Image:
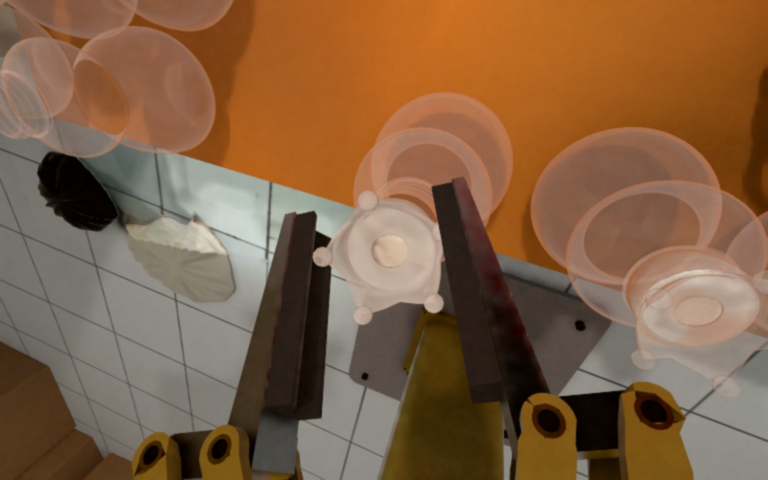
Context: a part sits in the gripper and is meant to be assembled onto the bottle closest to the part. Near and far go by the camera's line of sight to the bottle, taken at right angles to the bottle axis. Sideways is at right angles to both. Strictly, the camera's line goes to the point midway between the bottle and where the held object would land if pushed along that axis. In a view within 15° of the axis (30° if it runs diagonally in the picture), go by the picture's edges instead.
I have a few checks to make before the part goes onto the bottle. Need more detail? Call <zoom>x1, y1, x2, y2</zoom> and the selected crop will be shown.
<zoom>330, 130, 480, 280</zoom>
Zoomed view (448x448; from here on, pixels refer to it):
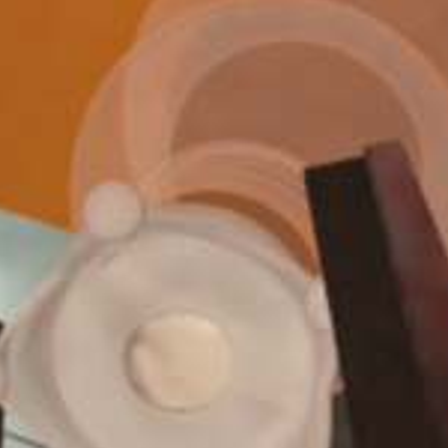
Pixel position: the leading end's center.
[188, 330]
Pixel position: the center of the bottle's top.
[216, 293]
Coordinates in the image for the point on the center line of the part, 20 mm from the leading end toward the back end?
[173, 374]
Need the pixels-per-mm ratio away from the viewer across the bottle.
5.7
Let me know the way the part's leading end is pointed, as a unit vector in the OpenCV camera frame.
[0.13, -0.29, 0.95]
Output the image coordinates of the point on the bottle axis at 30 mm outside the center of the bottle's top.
[158, 389]
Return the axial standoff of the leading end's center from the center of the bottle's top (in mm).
6.1
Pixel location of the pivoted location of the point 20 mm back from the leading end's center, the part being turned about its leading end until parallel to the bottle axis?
[147, 396]
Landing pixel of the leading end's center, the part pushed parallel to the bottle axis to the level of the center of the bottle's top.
[199, 313]
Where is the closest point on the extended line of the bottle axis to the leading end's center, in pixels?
[206, 310]
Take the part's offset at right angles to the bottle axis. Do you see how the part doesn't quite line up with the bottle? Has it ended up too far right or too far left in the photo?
It's ended up too far left.
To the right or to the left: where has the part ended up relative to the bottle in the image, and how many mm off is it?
To the left, 0.7 mm
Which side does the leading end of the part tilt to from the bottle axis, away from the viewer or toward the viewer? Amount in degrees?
14° away
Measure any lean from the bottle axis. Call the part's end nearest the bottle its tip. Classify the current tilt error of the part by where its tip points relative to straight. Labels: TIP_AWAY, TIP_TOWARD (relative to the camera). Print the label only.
TIP_AWAY
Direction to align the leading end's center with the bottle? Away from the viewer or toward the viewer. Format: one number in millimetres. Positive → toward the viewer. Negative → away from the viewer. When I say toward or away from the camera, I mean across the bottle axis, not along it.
+4.6
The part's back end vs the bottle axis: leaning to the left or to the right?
Right
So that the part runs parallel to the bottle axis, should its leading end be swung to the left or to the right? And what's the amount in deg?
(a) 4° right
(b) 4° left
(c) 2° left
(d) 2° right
a
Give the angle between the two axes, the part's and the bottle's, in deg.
14
